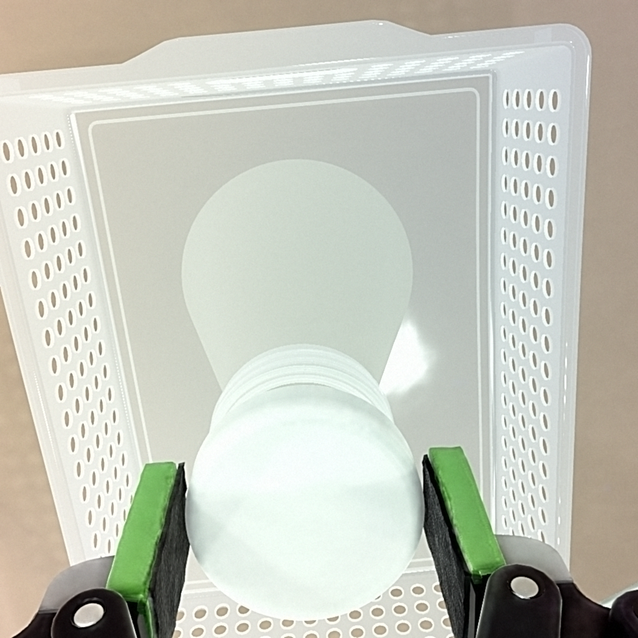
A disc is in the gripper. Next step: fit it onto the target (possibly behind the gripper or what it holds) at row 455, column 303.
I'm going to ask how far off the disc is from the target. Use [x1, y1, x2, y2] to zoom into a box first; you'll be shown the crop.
[100, 248, 490, 638]
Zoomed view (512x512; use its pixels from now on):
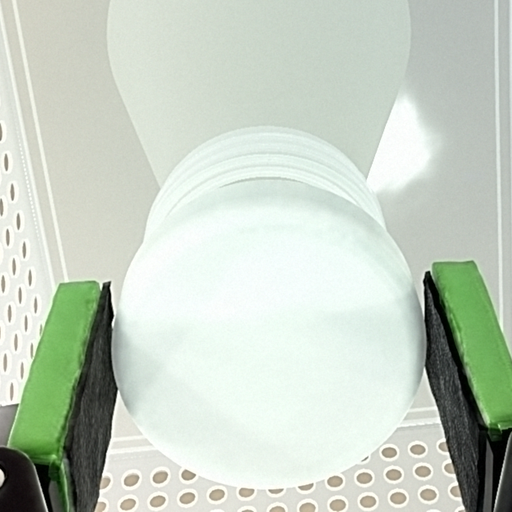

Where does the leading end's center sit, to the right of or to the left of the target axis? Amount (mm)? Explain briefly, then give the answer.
Leading end at (268, 316), target at (267, 272)
Gap along the axis ≈ 3.7 mm
Pushed straight on, it lands at (268, 305)
Its miss has a component of 0.5 px to the right
Scale that way ≈ 5.51 px/mm
Offset = 0.5 / 5.51 = 0.1 mm
Final answer: 0.1 mm right

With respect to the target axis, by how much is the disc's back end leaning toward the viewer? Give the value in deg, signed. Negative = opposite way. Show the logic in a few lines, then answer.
Leading end at (268, 316)
10 mm back along its center line: (269, 346)
If it were straight, that would be at (269, 349)
The difference has a component of 3.4 px toward the viewer
At about 5.05 px/mm, that's 3.4 / 5.05 = 0.7 mm
Its back end leans asin(0.7 / 10) = 4° that way, so its leading end points away from the viewer
Final answer: 4

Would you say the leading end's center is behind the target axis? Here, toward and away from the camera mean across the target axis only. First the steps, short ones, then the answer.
Leading end at (268, 316), target at (267, 272)
Gap along the axis ≈ 3.7 mm
Pushed straight on, it lands at (268, 305)
Its miss has a component of 32.2 px away from the viewer
Scale that way ≈ 4.8 px/mm
Offset = 32.2 / 4.8 = 6.7 mm
Final answer: Yes
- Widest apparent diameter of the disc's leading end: 295 px
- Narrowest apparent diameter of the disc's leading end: 264 px
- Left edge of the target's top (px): (138, 277)
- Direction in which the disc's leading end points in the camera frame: [-0.04, -0.26, 0.96]
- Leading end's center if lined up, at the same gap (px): (267, 283)
